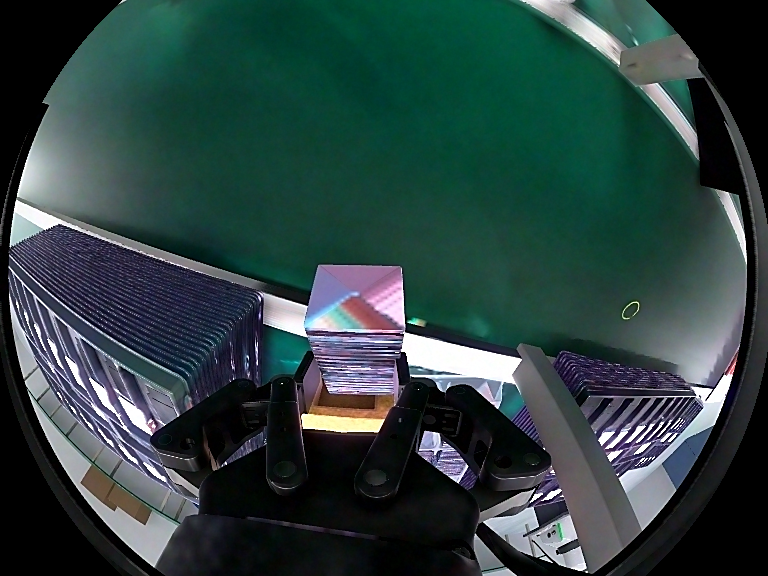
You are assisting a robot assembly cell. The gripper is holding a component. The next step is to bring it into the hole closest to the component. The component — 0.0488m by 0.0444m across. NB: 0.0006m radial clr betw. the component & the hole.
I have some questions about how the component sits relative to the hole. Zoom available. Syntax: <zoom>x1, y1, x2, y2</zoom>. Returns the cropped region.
<zoom>240, 200, 490, 450</zoom>
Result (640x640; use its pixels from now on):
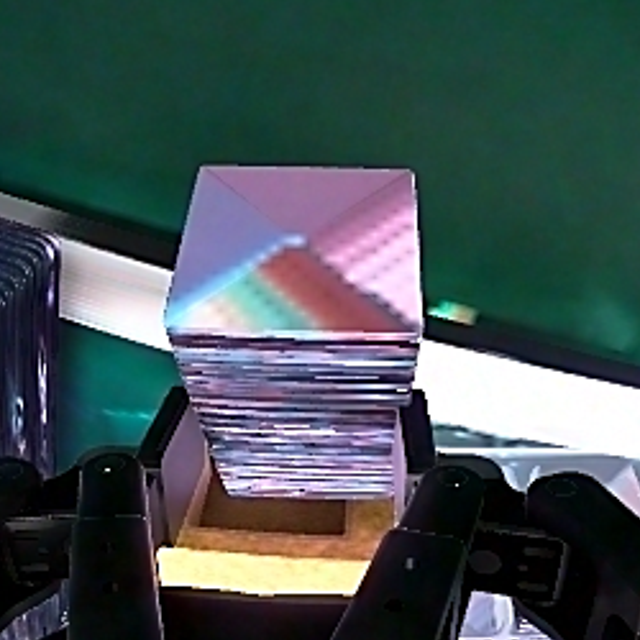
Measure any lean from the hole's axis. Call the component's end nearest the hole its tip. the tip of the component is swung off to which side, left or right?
right
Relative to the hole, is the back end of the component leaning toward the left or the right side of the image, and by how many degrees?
Toward the left side, 3 degrees
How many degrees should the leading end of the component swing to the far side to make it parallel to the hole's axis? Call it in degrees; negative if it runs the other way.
-23
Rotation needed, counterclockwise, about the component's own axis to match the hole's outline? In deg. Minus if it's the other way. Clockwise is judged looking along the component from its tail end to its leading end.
-1
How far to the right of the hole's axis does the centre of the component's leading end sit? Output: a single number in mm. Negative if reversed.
15
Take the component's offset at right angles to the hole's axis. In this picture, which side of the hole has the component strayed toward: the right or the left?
It has strayed toward the right.
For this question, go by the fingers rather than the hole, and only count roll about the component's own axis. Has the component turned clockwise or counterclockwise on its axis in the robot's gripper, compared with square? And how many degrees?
0 degrees
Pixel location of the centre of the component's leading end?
[312, 431]
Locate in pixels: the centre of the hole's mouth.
[268, 478]
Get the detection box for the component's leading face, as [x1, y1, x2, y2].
[226, 367, 393, 500]
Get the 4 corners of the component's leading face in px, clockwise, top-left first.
[241, 367], [391, 371], [393, 500], [226, 494]
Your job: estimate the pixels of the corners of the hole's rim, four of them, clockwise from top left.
[205, 427], [348, 434], [344, 536], [176, 524]
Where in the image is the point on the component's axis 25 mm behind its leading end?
[309, 392]
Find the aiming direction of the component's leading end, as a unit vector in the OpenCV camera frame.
[-0.03, 0.68, 0.73]
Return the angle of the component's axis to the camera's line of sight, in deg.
26 degrees
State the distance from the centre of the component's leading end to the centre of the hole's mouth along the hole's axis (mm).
17 mm
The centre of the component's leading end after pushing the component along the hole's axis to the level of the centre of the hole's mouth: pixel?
[313, 470]
